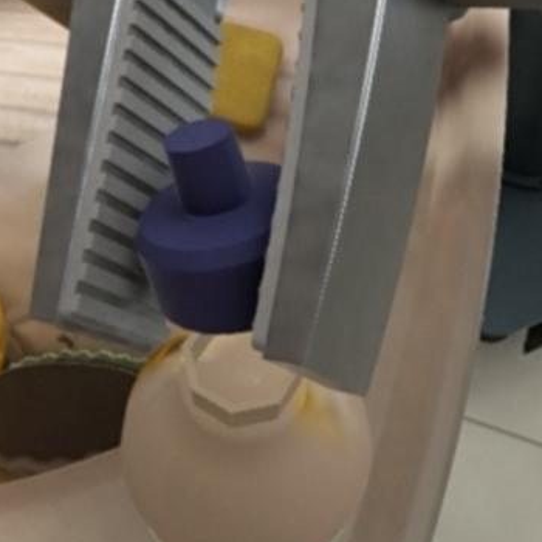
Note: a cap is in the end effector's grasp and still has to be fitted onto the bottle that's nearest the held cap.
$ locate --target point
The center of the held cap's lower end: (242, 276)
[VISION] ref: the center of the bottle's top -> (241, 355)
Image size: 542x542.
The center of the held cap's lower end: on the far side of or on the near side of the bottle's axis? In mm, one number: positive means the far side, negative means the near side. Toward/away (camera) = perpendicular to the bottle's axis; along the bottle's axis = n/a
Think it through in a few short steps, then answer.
Bottom at (242, 276), bottle at (241, 355)
Gap along the axis ≈ 20.3 mm
Pushed straight on, it lands at (246, 341)
Its miss has a component of 13.2 px to the far side
Scale that way ≈ 5.65 px/mm
Offset = 13.2 / 5.65 = 2.3 mm
So: 2.3
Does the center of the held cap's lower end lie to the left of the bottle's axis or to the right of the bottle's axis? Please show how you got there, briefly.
Bottom at (242, 276), bottle at (241, 355)
Gap along the axis ≈ 20.3 mm
Pushed straight on, it lands at (246, 341)
Its miss has a component of 5.7 px right
Scale that way ≈ 6.16 px/mm
Offset = 5.7 / 6.16 = 0.9 mm
So: right
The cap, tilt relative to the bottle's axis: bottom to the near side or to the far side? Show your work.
Bottom at (242, 276)
20 mm back along its center line: (201, 148)
If it were straight, that would be at (234, 187)
The difference has a component of 52.4 px to the far side
At about 6.42 px/mm, that's 52.4 / 6.42 = 8.2 mm
Its top leans asin(8.2 / 20) = 24° that way, so its bottom points to the near side
So: near side
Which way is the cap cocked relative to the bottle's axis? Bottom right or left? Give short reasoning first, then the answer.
Bottom at (242, 276)
20 mm back along its center line: (201, 148)
If it were straight, that would be at (234, 187)
The difference has a component of 28.8 px left
At about 8.27 px/mm, that's 28.8 / 8.27 = 3.5 mm
Its top leans asin(3.5 / 20) = 10° that way, so its bottom points right
So: right
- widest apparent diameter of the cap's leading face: 178 px
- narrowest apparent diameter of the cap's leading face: 102 px
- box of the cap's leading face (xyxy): [156, 226, 330, 335]
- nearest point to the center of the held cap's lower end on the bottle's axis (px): (236, 291)
